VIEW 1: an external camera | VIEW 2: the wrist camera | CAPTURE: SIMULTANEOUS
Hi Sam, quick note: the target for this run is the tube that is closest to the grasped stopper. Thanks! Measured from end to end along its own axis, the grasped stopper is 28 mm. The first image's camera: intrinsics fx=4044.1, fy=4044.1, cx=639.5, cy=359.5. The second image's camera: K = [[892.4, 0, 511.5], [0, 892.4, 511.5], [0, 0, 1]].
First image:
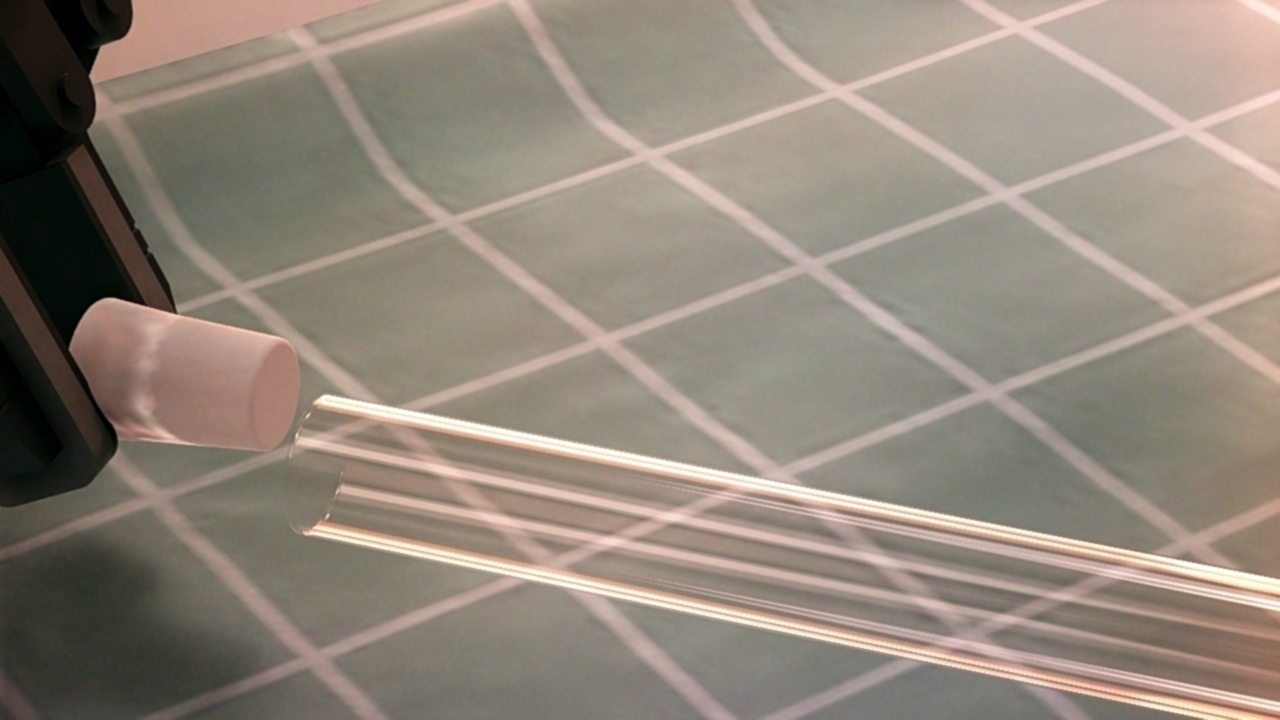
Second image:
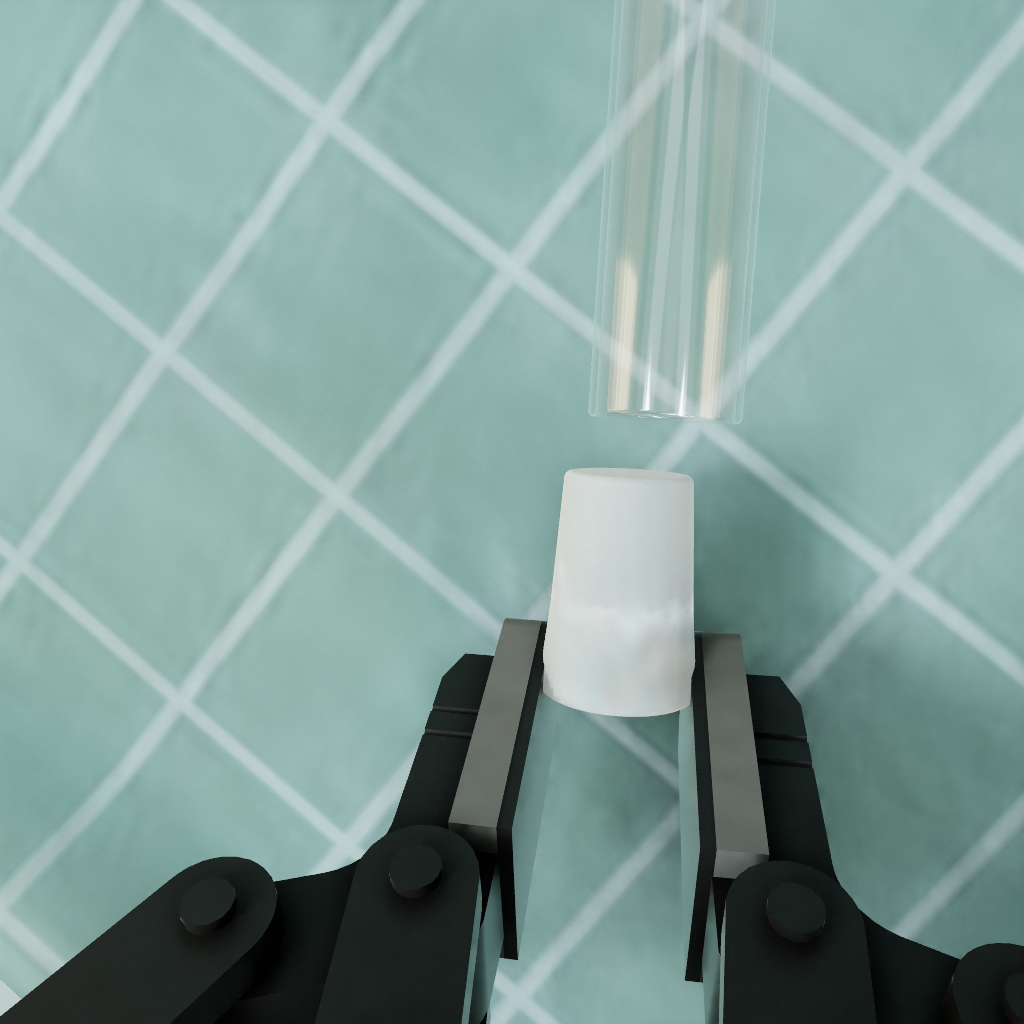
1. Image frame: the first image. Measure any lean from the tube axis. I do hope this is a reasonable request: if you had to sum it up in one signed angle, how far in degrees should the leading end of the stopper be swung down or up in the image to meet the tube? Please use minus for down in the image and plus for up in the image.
-2°
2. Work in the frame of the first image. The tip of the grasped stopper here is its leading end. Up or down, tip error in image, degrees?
Up 2°
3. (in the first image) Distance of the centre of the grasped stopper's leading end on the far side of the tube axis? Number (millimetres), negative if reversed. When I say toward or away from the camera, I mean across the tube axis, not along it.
-1
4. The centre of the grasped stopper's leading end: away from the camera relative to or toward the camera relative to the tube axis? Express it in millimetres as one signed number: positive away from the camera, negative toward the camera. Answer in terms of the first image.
-1
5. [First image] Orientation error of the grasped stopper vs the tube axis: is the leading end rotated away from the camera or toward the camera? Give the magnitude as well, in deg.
toward, 1°
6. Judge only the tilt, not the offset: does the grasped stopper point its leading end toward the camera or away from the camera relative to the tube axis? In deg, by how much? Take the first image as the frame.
toward, 1°
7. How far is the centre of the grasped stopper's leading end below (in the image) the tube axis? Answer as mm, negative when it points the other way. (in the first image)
-8
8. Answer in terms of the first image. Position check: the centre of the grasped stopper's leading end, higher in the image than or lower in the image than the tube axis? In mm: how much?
higher, 8 mm
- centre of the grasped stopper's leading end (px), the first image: [276, 395]
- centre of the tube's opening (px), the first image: [313, 463]
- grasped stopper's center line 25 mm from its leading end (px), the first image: [115, 370]
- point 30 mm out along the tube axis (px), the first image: [120, 424]
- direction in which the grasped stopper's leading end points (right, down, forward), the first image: [0.93, 0.14, -0.33]
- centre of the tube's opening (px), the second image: [663, 419]
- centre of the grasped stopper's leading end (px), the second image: [628, 472]
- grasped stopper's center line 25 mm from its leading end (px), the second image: [617, 668]
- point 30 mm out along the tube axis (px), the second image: [647, 644]
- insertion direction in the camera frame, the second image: [0.06, -0.99, -0.09]
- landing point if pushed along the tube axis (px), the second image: [632, 416]
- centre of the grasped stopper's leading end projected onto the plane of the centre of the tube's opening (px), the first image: [322, 404]
